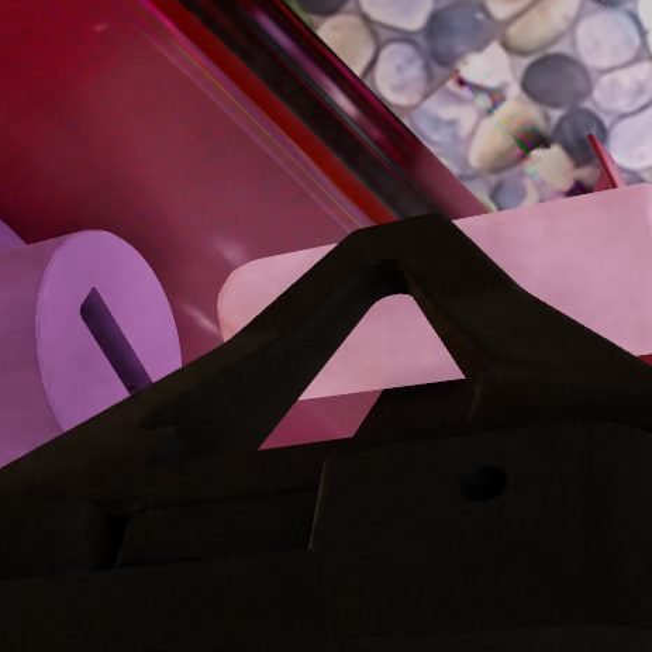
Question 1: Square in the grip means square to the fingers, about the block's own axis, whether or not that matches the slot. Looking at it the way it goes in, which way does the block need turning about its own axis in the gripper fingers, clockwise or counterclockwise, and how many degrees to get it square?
7° counterclockwise

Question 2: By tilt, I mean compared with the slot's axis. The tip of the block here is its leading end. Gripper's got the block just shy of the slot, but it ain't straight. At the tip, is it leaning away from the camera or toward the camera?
Toward

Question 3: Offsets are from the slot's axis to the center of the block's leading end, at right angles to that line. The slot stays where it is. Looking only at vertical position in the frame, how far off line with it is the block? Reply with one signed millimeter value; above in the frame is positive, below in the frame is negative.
-1.7 mm

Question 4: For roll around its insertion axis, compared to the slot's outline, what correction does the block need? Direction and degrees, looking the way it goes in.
Counterclockwise 7°

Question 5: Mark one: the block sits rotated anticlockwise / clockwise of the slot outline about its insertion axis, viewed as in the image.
clockwise

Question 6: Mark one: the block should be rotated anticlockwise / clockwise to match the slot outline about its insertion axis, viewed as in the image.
anticlockwise

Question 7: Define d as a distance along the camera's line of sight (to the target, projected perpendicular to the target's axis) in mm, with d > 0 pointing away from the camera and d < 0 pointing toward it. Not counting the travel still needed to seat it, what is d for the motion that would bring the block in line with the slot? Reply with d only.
7.7

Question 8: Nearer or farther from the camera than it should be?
nearer
